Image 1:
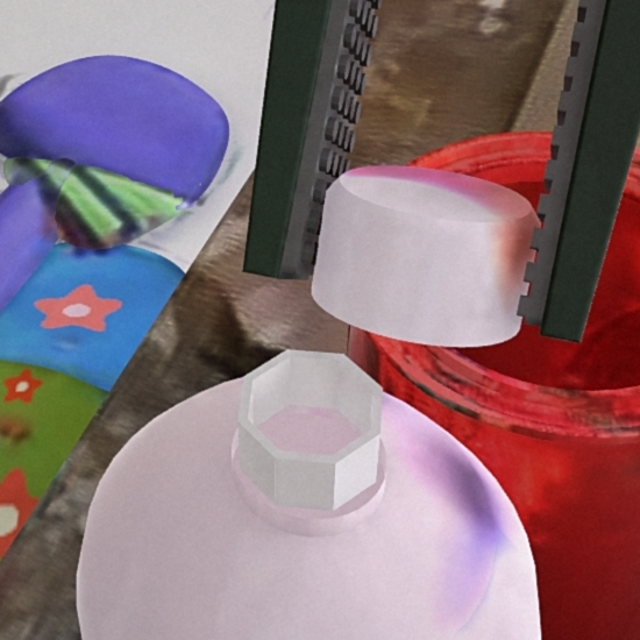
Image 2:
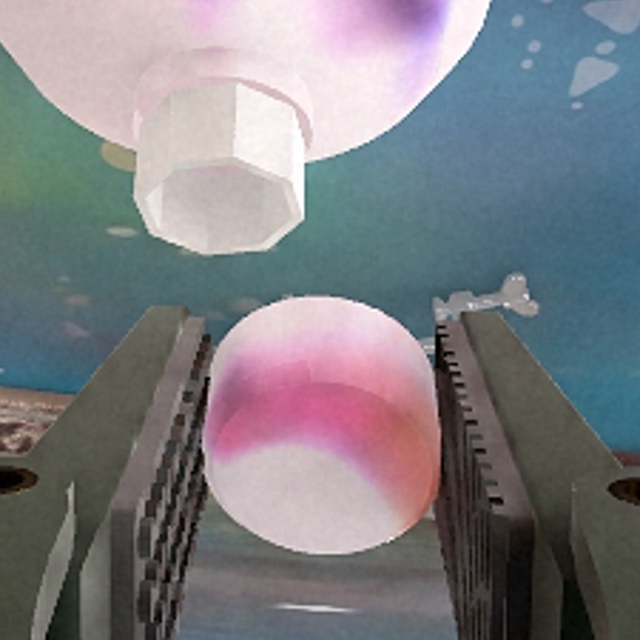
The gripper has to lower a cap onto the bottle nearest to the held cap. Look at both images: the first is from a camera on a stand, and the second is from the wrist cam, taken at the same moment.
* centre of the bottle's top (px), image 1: [310, 404]
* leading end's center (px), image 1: [413, 305]
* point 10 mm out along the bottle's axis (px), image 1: [311, 361]
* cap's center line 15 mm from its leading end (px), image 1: [431, 198]
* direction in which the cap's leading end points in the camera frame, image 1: [-0.07, 0.94, 0.34]
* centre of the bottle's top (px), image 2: [218, 208]
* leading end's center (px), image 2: [322, 391]
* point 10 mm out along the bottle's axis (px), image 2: [215, 272]
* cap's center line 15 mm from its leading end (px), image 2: [321, 467]
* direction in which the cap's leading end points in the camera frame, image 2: [0.03, -0.44, 0.90]
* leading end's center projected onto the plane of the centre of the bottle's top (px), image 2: [323, 210]
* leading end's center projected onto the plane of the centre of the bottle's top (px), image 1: [400, 427]

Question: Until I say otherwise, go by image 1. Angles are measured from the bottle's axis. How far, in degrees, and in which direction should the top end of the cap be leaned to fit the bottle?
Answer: 4° to the left

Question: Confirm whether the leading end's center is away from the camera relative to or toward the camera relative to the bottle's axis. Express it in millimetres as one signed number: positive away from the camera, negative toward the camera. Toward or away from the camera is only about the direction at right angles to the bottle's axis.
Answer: -2.8

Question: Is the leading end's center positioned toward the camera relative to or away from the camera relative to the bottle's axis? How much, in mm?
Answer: toward, 2.8 mm

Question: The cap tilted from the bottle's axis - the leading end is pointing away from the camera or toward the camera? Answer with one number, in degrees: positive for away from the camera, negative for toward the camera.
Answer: -27

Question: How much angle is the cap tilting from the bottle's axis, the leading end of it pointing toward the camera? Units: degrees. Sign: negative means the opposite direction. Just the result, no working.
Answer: 27
